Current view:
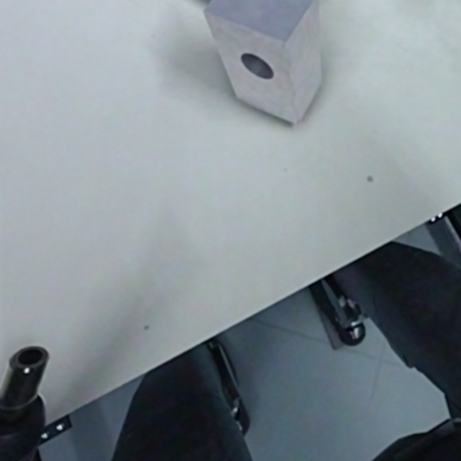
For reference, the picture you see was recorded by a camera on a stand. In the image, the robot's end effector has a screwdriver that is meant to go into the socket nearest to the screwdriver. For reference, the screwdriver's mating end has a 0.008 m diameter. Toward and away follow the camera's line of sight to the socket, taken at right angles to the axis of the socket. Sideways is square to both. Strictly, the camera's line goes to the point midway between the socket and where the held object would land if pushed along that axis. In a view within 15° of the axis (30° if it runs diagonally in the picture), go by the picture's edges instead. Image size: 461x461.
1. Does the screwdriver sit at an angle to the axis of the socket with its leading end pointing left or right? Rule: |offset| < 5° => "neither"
Left

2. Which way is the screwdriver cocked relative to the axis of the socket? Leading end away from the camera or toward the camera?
Toward

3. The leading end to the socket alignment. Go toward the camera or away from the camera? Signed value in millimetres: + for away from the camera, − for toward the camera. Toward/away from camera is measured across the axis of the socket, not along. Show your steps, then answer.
Leading end at (30, 356), socket at (257, 66)
Gap along the axis ≈ 101.8 mm
Pushed straight in, it lands at (246, 48)
Its miss has a component of 8.7 px toward the camera
Scale that way ≈ 1.35 px/mm
Offset = 8.7 / 1.35 = 6.4 mm
So: 6.4
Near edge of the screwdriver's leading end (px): (23, 370)
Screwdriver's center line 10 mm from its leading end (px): (18, 390)
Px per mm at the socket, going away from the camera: 1.3
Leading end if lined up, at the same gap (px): (62, 358)
